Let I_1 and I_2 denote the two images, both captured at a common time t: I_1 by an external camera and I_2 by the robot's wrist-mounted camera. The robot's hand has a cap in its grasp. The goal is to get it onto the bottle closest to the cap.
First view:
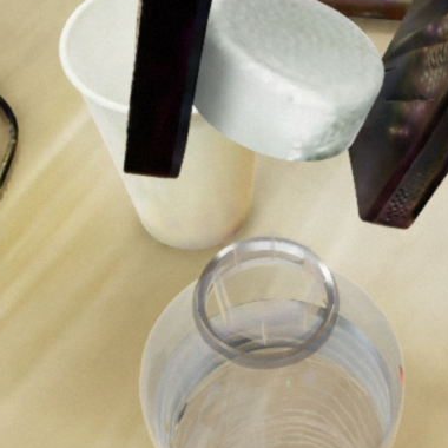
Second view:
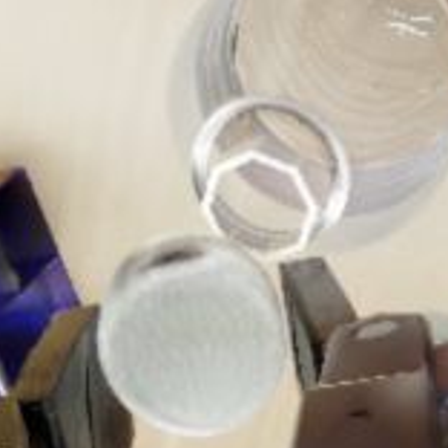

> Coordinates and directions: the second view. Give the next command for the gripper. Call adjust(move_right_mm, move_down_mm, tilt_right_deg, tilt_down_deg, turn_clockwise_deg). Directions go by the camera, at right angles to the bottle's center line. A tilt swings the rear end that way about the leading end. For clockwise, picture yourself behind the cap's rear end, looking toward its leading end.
adjust(-2.0, 1.6, -16, 12, 0)
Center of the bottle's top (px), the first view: (268, 276)
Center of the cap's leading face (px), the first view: (273, 100)
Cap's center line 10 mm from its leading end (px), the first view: (294, 40)
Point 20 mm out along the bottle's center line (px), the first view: (264, 210)
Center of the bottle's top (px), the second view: (258, 208)
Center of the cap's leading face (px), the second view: (192, 320)
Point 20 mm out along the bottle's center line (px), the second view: (226, 257)
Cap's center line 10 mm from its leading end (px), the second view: (189, 342)
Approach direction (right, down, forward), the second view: [0.26, -0.51, 0.82]
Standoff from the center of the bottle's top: 44.1 mm
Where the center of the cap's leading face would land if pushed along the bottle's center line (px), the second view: (269, 201)
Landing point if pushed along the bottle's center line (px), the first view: (280, 270)
